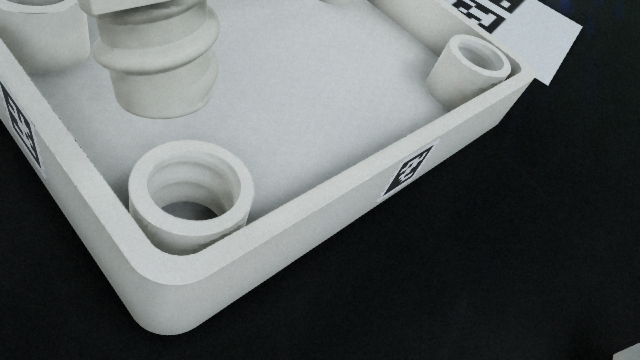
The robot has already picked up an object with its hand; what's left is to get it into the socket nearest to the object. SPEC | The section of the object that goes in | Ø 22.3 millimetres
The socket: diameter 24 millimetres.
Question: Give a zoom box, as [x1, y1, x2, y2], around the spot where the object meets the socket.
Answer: [0, 0, 290, 290]
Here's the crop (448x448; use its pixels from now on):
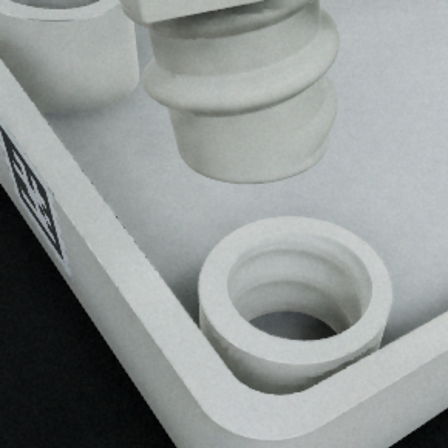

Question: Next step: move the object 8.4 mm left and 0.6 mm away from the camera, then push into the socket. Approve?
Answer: Not yet. That move goes the wrong way. Swing the object's top 10° right and 9° toward the camera, pivoting on its leading end. Move the object 8.4 mm right and 0.6 mm away from the camera. Then slide it straight in.
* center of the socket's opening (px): [302, 283]
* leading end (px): [257, 146]
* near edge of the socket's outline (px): [298, 341]
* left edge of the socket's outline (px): [228, 277]
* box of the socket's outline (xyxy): [228, 232, 371, 340]
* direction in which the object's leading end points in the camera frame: [-0.09, 0.74, 0.67]
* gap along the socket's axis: 30.5 mm
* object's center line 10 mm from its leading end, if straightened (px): [259, 87]
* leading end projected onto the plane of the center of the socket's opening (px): [251, 282]
